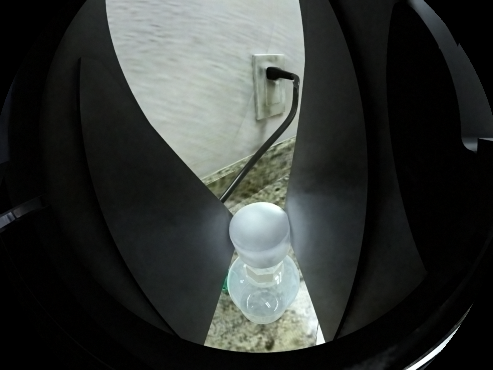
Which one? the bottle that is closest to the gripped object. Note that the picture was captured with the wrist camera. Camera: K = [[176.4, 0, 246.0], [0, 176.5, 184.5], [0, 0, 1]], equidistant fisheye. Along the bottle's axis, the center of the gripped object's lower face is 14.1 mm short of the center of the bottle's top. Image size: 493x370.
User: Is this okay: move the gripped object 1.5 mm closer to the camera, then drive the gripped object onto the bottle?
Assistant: Not yet. Swing the gripped object's upper end 6.1° right, pivoting on its leading end. Then make that move, and push it straight on.
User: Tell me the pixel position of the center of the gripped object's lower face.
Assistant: (263, 243)
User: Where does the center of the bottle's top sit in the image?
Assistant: (263, 257)
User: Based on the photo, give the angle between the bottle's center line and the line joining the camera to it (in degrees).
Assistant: 25.3°
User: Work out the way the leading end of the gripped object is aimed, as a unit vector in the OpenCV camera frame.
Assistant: [0.19, 0.74, 0.65]
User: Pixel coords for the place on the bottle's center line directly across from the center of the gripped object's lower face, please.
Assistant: (263, 246)
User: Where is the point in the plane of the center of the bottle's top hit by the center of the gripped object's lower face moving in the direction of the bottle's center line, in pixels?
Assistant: (263, 255)
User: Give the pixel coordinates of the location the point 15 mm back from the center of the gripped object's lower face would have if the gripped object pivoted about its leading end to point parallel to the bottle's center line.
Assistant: (262, 228)
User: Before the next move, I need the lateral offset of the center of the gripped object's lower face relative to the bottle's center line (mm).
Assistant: 1.5 mm
